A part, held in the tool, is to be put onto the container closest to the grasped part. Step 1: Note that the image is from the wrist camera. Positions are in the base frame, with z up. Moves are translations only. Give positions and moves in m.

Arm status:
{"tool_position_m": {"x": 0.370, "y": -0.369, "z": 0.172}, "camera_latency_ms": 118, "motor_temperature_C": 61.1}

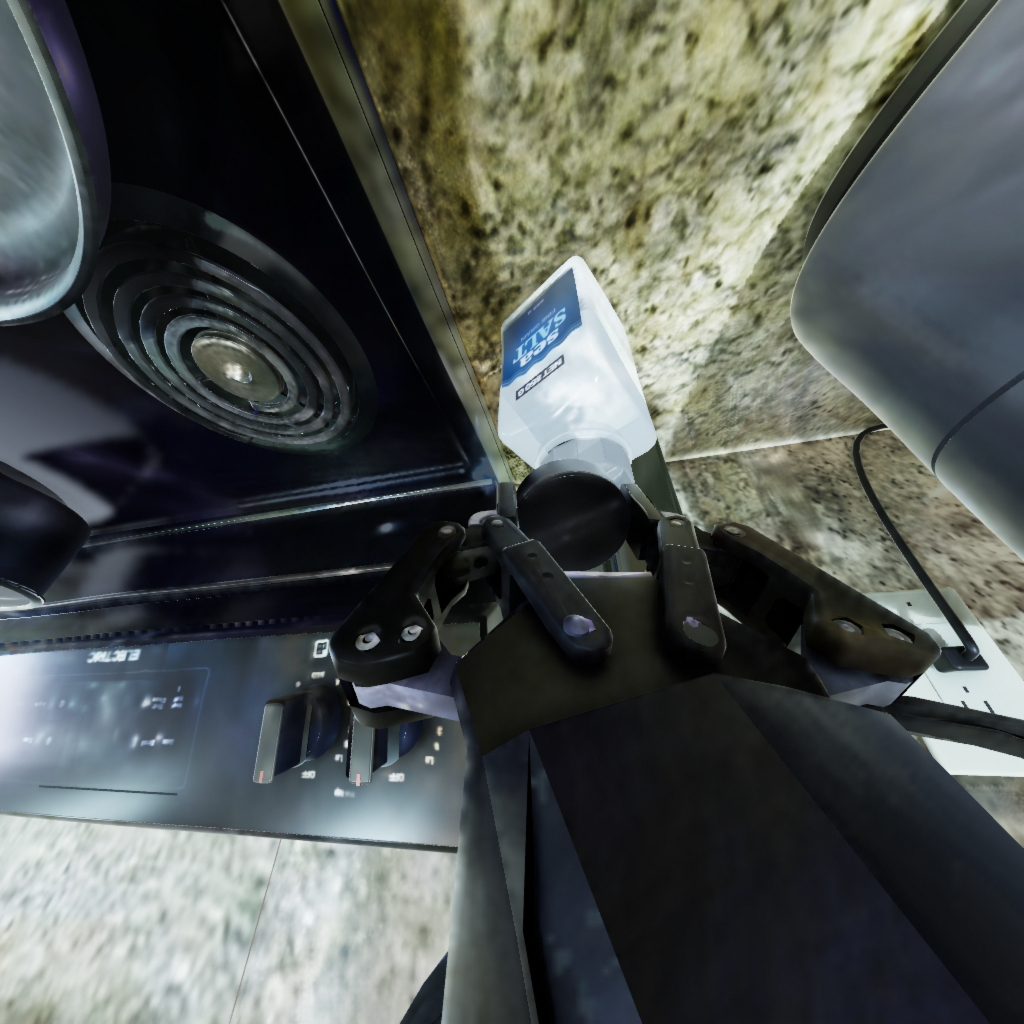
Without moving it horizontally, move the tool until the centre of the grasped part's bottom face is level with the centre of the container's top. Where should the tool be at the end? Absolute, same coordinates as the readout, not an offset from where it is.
{"x": 0.370, "y": -0.369, "z": 0.159}

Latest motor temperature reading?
61.1 C
